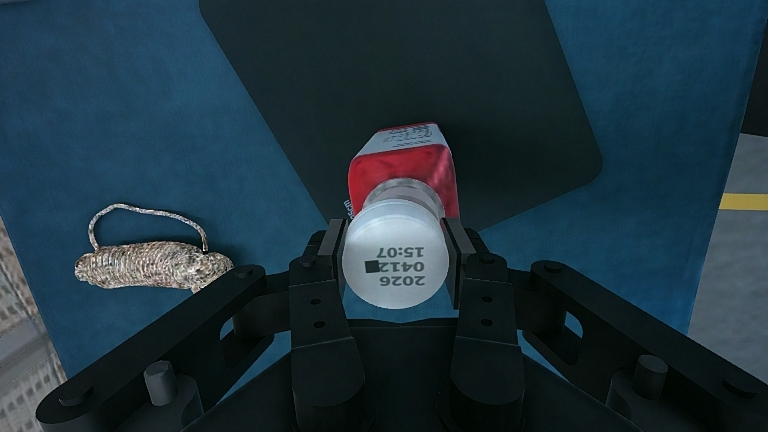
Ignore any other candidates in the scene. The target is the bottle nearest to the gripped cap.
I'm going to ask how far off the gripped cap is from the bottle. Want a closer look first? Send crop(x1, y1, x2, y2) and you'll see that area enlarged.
crop(320, 180, 460, 320)
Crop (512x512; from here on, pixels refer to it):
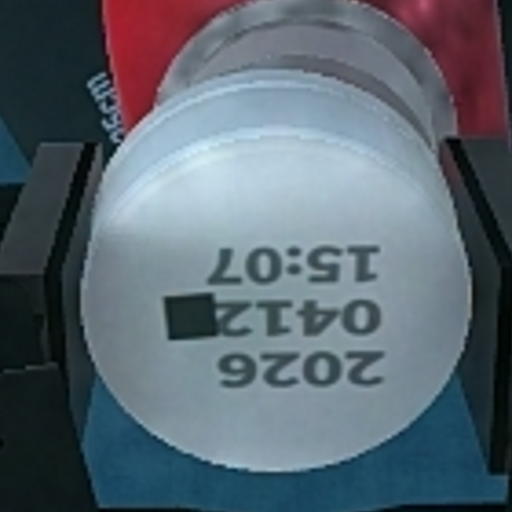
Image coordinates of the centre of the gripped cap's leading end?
[272, 238]
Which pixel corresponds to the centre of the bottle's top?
[297, 191]
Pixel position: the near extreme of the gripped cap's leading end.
[298, 69]
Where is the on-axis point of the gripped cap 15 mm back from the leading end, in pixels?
[276, 305]
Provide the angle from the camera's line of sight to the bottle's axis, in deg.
21.9°
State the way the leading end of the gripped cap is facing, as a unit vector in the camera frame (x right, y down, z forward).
[0.00, -0.38, 0.92]
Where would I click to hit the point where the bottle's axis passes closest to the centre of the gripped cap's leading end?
[292, 231]
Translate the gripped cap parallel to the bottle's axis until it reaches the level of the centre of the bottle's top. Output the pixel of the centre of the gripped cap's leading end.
[279, 197]
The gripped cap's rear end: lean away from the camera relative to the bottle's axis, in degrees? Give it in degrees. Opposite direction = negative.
2.5
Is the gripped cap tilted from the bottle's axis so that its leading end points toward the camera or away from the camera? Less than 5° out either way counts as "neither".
neither
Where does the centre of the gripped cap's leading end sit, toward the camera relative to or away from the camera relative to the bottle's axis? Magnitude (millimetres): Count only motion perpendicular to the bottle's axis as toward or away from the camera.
Away, 1.1 mm
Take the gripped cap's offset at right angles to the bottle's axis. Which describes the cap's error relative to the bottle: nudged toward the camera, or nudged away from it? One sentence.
It's nudged away from the camera.
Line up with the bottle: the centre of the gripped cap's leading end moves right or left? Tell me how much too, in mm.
Right, 2.1 mm
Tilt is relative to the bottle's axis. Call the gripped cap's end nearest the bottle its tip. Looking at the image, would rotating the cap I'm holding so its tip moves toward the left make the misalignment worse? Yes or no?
Yes
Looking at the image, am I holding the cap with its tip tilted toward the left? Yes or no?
Yes
